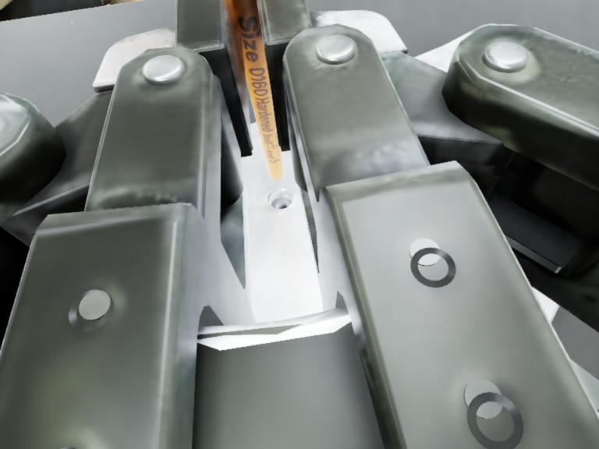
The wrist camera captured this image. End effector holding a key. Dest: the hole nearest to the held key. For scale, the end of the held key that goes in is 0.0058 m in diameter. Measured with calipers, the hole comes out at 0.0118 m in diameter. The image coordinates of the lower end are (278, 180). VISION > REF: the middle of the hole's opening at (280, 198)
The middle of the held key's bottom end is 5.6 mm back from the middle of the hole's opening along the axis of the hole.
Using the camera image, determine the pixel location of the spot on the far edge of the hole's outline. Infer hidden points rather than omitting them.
(279, 189)

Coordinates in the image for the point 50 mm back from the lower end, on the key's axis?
(270, 138)

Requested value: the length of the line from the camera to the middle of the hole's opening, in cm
19.5 cm

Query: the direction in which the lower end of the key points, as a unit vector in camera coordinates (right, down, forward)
[0.00, 0.21, 0.98]

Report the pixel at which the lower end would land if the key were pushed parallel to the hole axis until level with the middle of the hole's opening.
(279, 187)

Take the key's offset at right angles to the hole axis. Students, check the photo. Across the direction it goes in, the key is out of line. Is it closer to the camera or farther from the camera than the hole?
Farther

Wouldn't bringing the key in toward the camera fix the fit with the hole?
Yes

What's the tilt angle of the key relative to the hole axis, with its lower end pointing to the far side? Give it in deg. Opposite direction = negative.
+21

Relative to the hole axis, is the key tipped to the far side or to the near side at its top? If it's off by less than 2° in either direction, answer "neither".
near side
